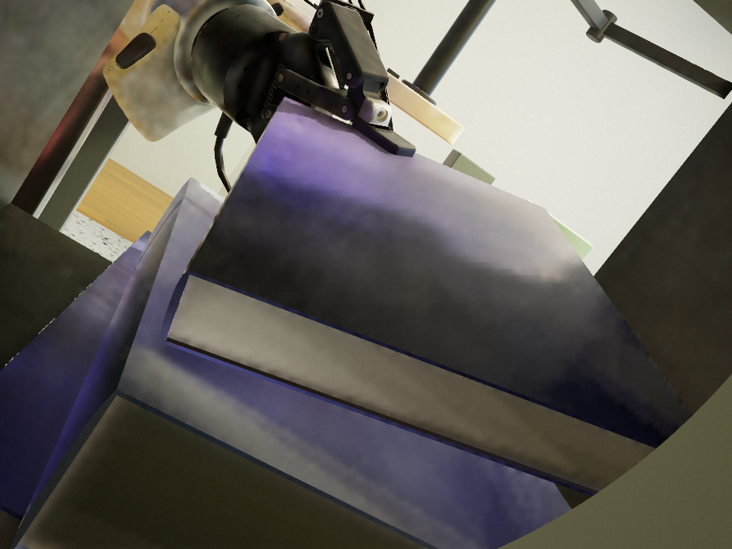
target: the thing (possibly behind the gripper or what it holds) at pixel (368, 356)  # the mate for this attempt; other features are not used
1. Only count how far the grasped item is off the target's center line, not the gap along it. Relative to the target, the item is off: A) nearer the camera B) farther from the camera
B
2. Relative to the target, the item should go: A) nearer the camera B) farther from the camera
A
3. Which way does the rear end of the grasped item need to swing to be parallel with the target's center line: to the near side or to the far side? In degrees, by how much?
far side, 13°
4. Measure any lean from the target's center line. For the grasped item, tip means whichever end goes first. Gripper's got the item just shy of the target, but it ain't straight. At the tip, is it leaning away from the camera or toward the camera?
Away
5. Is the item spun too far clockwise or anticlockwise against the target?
clockwise
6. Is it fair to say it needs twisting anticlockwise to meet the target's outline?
Yes
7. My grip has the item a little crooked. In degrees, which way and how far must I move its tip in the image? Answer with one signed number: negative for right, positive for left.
9°
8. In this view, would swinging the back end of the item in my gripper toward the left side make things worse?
Yes
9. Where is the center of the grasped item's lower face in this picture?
(412, 270)
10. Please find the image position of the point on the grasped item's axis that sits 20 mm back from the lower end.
(431, 232)
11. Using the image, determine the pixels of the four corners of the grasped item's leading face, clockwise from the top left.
(269, 134), (524, 239), (689, 533), (159, 342)
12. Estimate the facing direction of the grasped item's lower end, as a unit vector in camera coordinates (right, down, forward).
[-0.39, 0.85, 0.35]
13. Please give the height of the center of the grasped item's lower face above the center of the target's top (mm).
40 mm
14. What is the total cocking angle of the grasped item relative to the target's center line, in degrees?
16°
